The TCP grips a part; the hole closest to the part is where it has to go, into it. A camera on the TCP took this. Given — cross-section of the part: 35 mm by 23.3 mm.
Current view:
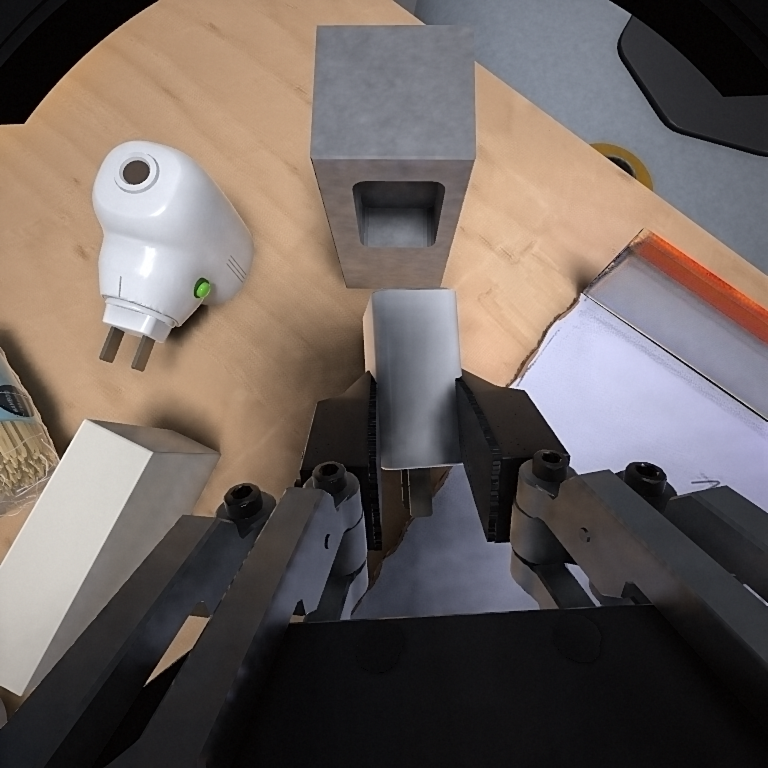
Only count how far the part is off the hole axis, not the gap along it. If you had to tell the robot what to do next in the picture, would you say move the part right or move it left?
I'd say move it left.
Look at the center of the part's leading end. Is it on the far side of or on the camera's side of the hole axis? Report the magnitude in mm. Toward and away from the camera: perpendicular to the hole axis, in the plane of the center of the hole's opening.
2.1 mm to the far side
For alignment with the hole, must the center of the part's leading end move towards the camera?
Yes
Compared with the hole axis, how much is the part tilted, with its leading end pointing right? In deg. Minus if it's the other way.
-4.1
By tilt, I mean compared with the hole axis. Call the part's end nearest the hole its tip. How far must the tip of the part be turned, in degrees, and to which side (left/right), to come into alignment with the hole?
4.1 degrees, right
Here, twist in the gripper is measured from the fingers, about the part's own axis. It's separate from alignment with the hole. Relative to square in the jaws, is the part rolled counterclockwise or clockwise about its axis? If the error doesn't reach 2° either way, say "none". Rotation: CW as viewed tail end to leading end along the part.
Clockwise
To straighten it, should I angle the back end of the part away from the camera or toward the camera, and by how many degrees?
Toward the camera, 5.4 degrees
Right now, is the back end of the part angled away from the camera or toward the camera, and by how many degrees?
Away from the camera, 5.4 degrees
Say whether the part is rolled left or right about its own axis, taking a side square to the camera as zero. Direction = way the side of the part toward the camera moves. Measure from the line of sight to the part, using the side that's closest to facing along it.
Right
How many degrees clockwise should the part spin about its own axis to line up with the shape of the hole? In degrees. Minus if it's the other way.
-8.5
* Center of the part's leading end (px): (404, 303)
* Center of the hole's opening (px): (398, 218)
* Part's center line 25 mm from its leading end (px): (409, 386)
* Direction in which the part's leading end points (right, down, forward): [-0.06, -1.00, 0.08]
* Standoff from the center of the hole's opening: 26.6 mm
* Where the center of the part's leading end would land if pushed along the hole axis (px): (405, 222)
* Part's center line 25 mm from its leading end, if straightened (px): (403, 385)
